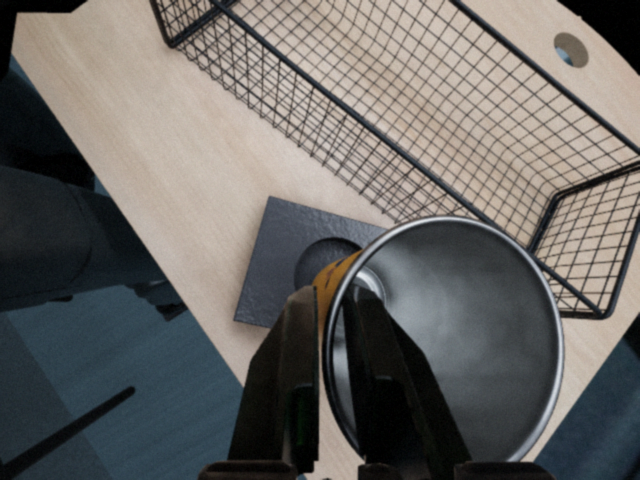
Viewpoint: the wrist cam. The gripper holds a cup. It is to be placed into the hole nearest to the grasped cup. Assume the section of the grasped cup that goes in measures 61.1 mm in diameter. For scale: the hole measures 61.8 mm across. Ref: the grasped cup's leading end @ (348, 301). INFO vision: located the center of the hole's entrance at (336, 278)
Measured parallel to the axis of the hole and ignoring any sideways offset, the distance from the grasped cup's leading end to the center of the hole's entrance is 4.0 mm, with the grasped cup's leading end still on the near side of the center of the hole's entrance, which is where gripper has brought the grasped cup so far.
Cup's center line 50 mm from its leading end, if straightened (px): (376, 300)
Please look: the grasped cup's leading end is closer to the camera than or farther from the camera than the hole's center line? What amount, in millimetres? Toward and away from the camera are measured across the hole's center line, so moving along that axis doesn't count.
Farther, 4.4 mm
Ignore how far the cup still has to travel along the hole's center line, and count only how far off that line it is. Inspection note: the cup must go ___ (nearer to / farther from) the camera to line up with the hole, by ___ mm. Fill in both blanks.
Nearer to, 4.4 mm
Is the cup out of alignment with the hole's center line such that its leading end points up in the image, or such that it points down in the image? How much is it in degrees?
Up, 8°
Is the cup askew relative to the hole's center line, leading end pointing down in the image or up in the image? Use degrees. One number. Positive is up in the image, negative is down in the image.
8
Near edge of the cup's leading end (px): (308, 309)
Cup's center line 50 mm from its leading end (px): (376, 313)
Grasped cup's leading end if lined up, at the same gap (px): (338, 278)
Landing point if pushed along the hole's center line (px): (347, 301)
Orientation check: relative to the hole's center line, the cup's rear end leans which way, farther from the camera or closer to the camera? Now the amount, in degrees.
Closer, 2°
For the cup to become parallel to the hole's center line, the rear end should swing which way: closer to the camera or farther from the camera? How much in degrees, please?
Farther, 2°
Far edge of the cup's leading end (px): (386, 294)
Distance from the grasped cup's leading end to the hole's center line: 17.6 mm
